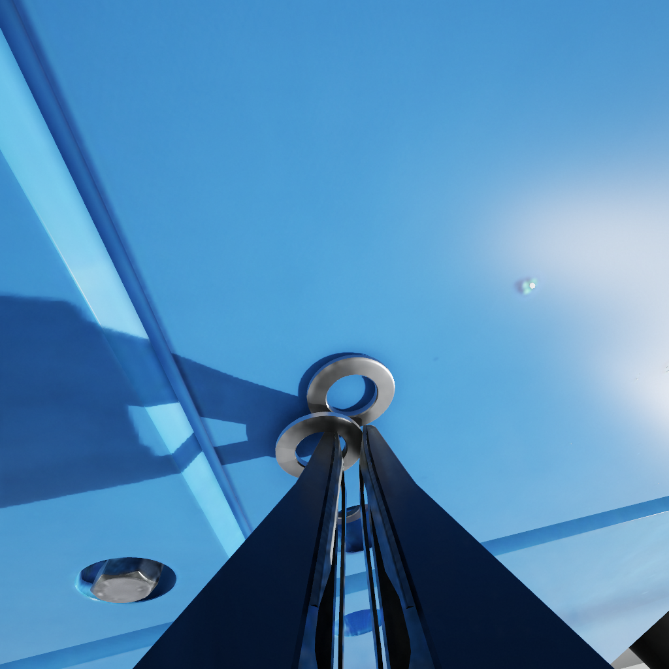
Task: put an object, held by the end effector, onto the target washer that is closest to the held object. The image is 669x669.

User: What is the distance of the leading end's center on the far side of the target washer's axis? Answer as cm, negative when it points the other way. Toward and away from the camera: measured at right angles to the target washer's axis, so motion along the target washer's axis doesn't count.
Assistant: 1.4

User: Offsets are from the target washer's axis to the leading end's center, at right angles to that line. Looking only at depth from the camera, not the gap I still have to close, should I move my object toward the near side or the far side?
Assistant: Toward the near side.

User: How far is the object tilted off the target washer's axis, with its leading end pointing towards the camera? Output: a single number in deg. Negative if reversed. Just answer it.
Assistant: 0

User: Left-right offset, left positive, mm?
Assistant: 14 mm

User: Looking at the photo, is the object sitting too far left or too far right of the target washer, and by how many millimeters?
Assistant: Too far left, 14 mm
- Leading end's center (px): (320, 444)
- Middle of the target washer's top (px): (352, 397)
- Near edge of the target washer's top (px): (345, 359)
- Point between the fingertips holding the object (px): (348, 442)
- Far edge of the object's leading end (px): (327, 472)
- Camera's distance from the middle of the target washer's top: 9.4 cm
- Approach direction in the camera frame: [-0.16, -0.45, 0.88]
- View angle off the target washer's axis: 41°
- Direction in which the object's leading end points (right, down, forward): [-0.16, -0.45, 0.88]
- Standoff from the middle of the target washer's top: 0.4 cm
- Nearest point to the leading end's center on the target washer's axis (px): (354, 404)
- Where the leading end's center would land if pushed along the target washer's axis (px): (319, 436)
